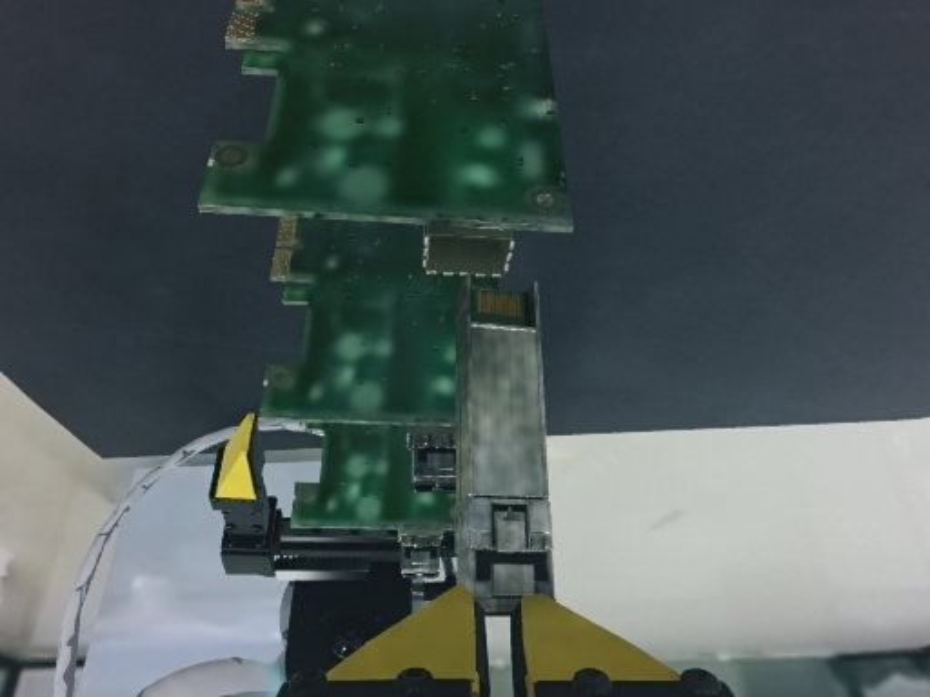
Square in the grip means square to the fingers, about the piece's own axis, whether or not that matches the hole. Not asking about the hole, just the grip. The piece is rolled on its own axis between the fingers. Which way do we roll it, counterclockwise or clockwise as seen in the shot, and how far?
Counterclockwise, 15°
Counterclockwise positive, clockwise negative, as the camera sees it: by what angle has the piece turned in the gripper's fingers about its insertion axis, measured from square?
-15°
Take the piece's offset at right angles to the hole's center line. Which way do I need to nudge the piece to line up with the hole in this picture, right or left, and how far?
Left, 4.9 mm
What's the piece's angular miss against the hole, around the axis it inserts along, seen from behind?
8 degrees clockwise
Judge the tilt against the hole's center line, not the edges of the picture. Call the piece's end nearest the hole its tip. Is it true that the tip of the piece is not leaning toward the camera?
No
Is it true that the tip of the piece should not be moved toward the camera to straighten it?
Yes
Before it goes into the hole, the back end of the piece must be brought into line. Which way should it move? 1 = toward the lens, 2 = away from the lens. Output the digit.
1
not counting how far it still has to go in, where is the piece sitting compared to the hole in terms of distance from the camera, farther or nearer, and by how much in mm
farther, 7.0 mm
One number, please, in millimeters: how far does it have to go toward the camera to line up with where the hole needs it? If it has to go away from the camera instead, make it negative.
+7.0 mm
